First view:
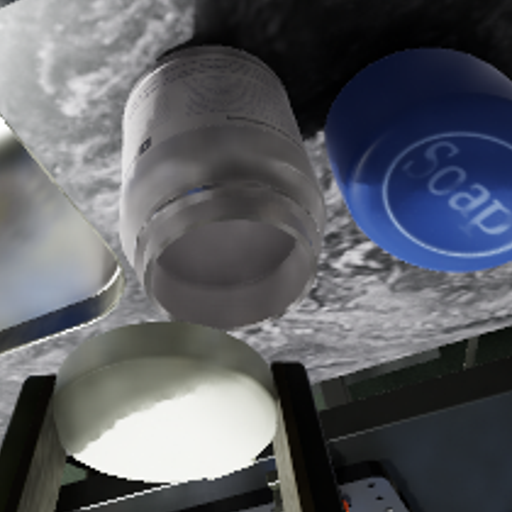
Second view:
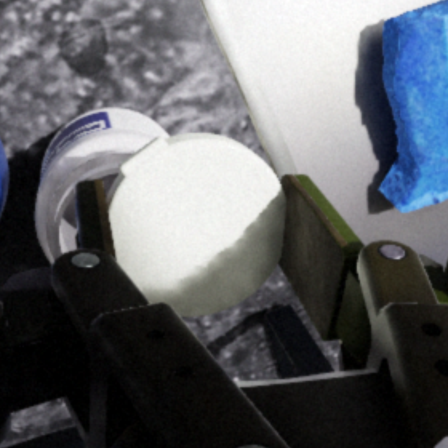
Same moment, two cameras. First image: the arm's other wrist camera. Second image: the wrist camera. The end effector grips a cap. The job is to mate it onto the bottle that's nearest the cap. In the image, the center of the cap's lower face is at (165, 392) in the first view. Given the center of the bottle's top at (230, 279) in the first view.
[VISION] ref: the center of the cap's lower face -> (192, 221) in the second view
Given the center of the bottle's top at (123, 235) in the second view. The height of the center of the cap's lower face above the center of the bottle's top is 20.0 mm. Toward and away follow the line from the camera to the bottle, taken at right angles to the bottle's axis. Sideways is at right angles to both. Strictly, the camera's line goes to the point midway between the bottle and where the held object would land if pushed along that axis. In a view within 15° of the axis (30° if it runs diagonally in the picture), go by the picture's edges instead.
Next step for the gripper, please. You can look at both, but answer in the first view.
Tilt the cap's back end 2° further from the camera, pivoting on its leading end. Move the cap 15.4 mm to the right and 9.1 mm nearer to the camera. Then slide it straight on.
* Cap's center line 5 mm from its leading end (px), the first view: (164, 414)
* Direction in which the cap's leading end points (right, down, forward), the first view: [-0.01, -0.62, 0.78]
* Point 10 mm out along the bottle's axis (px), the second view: (126, 248)
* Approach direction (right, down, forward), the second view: [0.00, -0.21, 0.98]
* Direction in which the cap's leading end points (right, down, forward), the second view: [-0.03, -0.25, 0.97]
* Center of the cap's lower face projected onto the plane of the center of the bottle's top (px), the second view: (180, 198)
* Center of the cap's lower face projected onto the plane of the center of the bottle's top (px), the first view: (162, 312)
